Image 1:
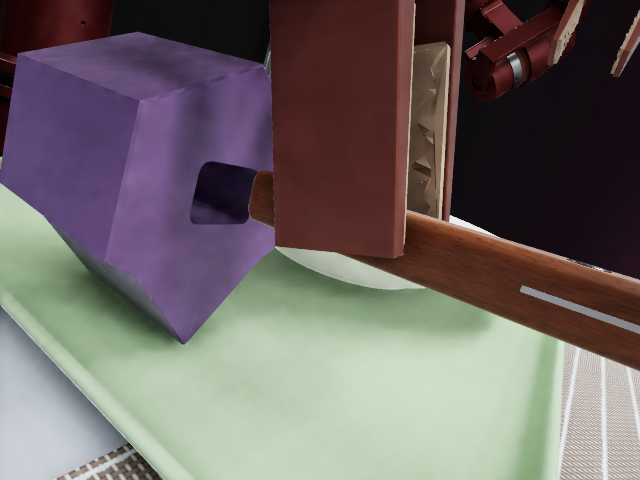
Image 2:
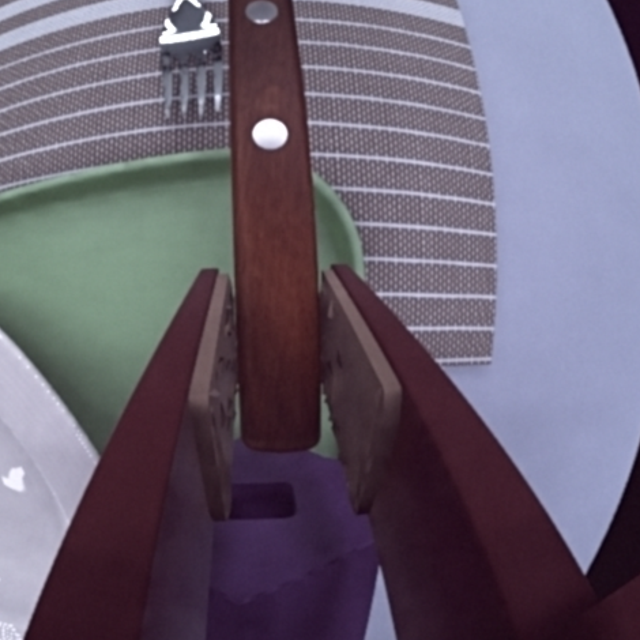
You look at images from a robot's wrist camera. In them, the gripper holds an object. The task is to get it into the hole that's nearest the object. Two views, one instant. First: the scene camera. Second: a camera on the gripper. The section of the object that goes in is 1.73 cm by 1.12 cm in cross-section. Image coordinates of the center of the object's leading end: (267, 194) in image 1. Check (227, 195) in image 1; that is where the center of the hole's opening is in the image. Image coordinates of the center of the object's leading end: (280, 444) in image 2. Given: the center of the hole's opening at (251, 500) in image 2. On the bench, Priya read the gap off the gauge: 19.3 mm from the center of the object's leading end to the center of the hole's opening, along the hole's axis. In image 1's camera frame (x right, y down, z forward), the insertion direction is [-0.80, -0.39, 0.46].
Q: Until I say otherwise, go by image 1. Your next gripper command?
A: Tilt the object's rear end 4° down in the image and 3° farther from the camera, pivoting on its leading end. Move the object 5 mm down in the image and 9 mm farther from the camera. Then guide it straight in.
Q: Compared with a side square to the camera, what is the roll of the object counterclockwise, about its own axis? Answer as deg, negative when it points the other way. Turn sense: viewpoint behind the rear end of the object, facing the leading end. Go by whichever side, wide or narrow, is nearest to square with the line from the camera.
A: +8
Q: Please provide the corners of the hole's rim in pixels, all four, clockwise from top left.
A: (202, 159), (262, 170), (246, 224), (185, 224)
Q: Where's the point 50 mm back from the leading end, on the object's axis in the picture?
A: (489, 272)
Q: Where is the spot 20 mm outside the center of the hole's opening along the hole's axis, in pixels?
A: (282, 222)
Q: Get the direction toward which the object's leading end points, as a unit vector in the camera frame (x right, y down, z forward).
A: [-0.80, -0.32, 0.50]
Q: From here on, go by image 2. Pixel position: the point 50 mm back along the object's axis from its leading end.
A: (273, 206)
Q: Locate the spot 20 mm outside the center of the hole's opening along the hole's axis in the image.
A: (245, 431)
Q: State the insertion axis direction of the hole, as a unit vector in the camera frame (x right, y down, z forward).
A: [0.07, 0.98, 0.19]
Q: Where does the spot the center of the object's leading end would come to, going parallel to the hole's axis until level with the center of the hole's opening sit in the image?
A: (283, 514)
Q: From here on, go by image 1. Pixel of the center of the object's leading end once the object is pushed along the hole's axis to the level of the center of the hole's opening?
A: (211, 168)
